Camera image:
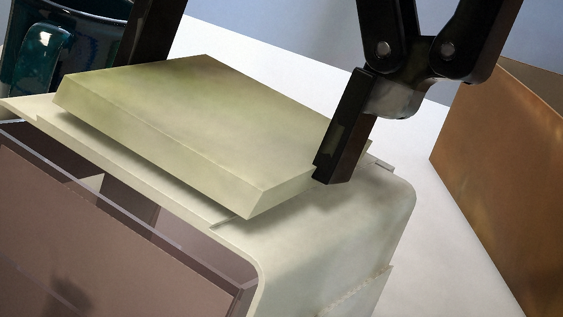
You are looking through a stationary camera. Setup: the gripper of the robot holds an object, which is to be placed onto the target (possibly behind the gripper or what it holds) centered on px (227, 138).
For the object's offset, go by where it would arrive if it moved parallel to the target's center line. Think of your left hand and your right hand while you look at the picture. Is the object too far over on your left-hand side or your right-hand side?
It's too far over on the left-hand side.

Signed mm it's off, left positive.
4.2 mm

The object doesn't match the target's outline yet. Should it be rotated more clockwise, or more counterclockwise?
It should be rotated more clockwise.

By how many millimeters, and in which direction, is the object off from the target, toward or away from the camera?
12.4 mm toward the camera

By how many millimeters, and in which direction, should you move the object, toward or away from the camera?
12.4 mm away from the camera
